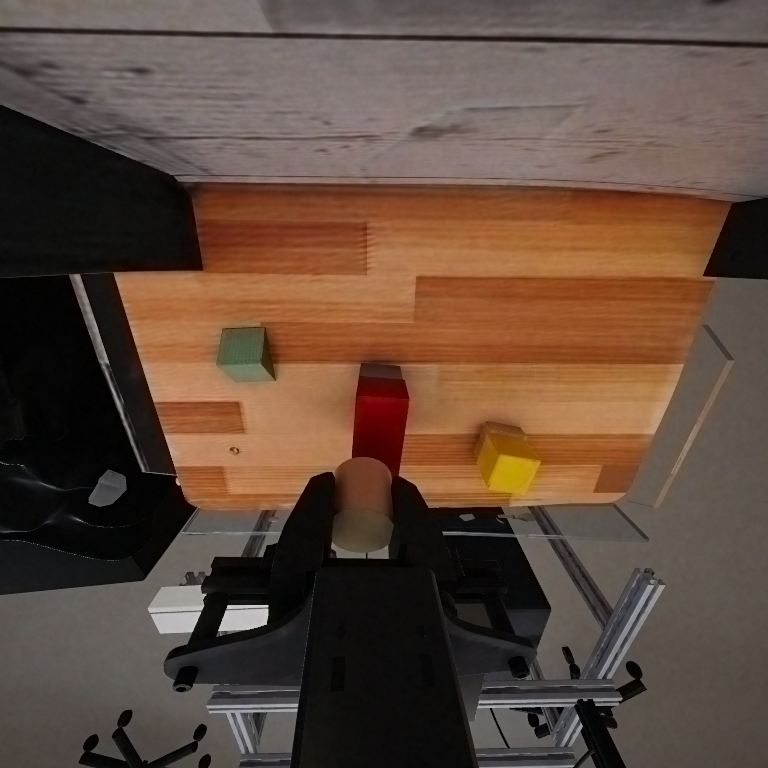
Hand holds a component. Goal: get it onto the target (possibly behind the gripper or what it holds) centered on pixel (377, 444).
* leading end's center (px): (362, 477)
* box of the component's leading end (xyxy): [333, 455, 391, 497]
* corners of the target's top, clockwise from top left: (355, 395), (410, 399), (397, 486), (349, 483)
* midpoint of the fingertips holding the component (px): (361, 491)
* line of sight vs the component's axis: 46 degrees
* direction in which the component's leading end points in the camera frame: [0.00, -0.47, 0.88]
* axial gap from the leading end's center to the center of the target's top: 24.1 mm
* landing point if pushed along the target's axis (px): (364, 449)
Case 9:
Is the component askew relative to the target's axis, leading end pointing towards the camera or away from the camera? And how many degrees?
5 degrees towards
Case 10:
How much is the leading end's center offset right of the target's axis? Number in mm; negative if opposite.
-7.6
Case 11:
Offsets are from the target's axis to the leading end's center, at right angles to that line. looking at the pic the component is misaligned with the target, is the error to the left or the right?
to the left
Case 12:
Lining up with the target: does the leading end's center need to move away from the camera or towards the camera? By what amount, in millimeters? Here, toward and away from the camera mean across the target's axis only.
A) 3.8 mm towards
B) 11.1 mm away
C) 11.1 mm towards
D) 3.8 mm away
A
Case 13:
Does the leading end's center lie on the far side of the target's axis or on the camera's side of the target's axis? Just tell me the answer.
far side
